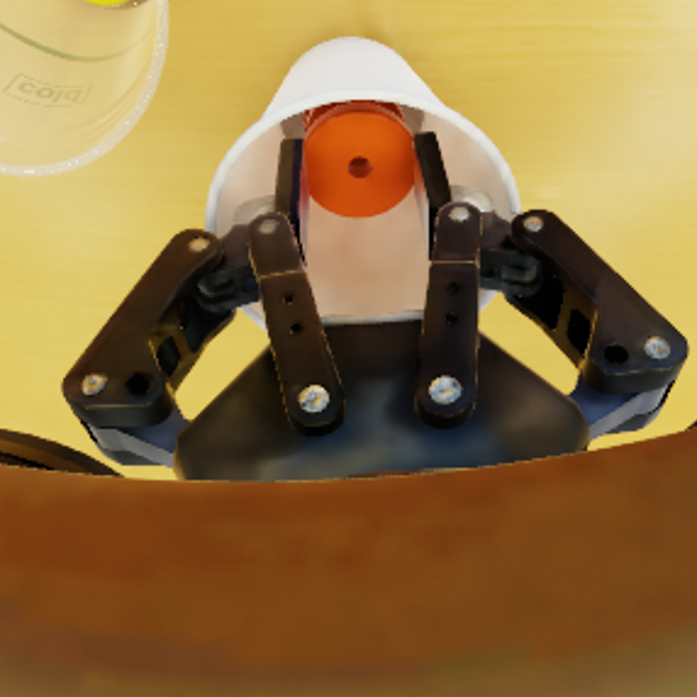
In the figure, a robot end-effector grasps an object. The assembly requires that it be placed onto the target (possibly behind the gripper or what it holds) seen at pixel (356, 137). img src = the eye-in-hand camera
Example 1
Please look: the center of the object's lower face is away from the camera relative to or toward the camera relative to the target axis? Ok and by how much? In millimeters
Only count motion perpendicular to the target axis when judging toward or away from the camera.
Toward, 7 mm
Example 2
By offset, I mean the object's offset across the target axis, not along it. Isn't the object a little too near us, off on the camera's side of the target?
Yes
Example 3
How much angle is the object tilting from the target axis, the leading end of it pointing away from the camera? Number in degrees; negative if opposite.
+0.3
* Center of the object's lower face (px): (358,155)
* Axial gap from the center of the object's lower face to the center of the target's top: 31 mm
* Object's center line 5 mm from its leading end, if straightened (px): (358,162)
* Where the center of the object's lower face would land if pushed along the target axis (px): (354,120)
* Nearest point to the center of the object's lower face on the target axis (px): (361,174)
